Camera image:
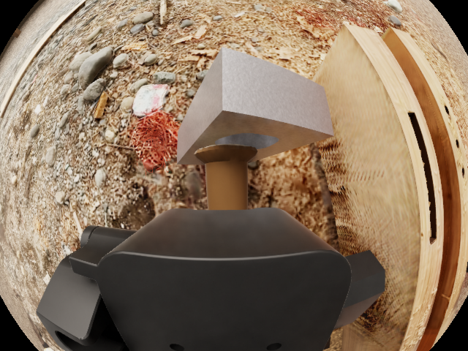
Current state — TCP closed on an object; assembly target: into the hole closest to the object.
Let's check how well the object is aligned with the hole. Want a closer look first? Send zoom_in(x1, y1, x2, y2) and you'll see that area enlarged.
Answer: zoom_in(140, 70, 310, 240)
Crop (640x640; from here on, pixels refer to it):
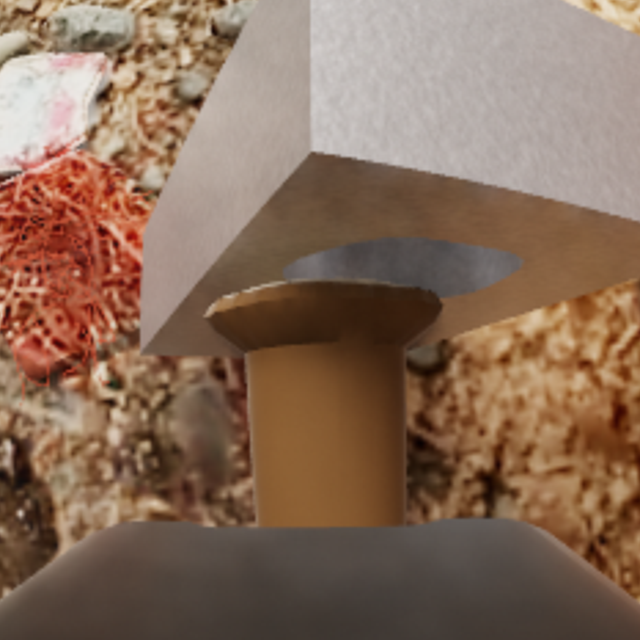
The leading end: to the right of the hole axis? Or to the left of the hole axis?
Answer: left
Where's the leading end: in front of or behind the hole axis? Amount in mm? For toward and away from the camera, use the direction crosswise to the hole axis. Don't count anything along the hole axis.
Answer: Unclear from this view: probably between 8.0 mm in front and 3.0 mm behind. A closer look or another angle would help.
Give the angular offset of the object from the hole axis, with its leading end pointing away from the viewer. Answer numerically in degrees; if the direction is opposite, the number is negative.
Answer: -3
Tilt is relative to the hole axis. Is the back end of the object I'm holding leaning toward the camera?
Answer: No.
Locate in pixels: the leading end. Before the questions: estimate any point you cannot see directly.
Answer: [323, 288]
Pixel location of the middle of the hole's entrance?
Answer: [403, 275]
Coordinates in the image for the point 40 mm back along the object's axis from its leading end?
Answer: [329, 465]
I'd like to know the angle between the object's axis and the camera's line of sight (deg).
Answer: 78 deg
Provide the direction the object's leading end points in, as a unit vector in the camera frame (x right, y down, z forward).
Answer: [-0.04, -1.00, 0.04]
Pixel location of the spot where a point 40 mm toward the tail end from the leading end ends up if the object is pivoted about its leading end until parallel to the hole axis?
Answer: [328, 466]
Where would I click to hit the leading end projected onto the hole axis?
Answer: [403, 286]
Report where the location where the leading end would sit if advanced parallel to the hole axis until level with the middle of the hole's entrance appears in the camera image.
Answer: [323, 277]
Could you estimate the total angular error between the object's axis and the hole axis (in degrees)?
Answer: 3 deg
